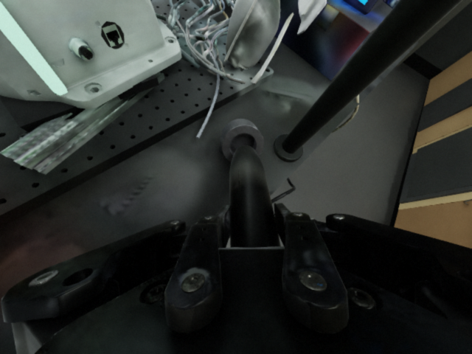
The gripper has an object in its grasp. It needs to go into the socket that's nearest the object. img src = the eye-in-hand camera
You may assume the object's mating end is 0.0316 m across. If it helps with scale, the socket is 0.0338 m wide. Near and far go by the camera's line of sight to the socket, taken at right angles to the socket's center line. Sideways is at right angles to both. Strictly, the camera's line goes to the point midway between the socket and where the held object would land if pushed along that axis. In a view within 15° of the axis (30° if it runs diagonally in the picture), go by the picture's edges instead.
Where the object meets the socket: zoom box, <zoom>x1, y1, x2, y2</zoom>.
<zoom>190, 100, 340, 250</zoom>
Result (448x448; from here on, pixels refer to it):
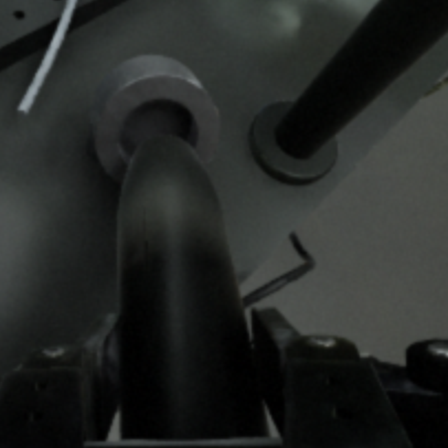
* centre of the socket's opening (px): (158, 139)
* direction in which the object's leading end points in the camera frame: [-0.04, -0.79, 0.61]
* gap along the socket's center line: 5 mm
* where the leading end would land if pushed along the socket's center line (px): (160, 151)
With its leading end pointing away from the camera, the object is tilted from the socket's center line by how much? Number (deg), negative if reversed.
-13
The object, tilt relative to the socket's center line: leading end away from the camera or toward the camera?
toward
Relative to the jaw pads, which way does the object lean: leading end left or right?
left
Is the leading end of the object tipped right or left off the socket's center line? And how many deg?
right, 10 degrees
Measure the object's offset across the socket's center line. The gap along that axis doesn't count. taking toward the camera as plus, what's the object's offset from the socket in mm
-6 mm
